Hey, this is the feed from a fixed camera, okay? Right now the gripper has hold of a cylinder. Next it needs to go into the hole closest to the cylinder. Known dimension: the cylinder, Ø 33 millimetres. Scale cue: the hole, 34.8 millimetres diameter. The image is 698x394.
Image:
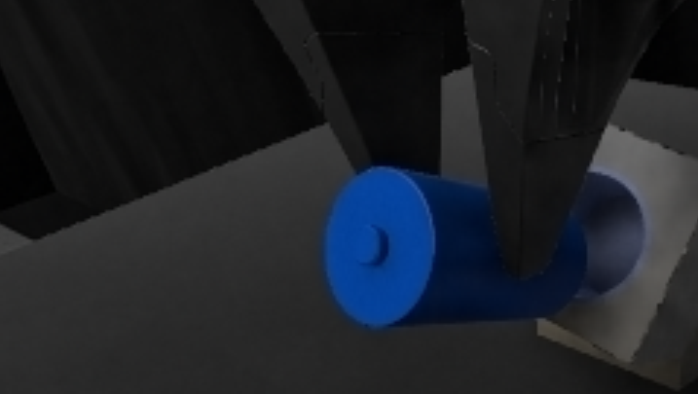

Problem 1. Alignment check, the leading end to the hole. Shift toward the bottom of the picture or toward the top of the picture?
up

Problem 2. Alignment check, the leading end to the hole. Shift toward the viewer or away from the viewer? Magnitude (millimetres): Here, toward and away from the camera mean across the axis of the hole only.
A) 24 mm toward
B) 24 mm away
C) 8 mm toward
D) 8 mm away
C

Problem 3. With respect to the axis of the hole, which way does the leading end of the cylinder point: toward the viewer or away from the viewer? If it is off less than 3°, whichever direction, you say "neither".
toward

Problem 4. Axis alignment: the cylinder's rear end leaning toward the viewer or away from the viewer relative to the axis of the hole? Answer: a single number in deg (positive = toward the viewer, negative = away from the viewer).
-8

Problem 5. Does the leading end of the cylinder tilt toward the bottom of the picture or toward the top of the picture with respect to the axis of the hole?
up

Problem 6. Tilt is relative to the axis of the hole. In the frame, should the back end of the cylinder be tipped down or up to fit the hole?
up

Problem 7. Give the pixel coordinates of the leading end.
(536, 258)

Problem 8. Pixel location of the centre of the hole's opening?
(583, 234)

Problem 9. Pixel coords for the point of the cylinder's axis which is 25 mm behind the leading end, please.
(478, 254)

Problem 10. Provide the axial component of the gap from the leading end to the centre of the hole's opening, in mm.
8

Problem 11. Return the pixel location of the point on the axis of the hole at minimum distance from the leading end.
(572, 231)

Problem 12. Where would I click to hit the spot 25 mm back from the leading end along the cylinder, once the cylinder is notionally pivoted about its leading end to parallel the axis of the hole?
(492, 249)

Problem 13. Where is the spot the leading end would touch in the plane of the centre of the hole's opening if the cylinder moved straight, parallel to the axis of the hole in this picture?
(549, 260)
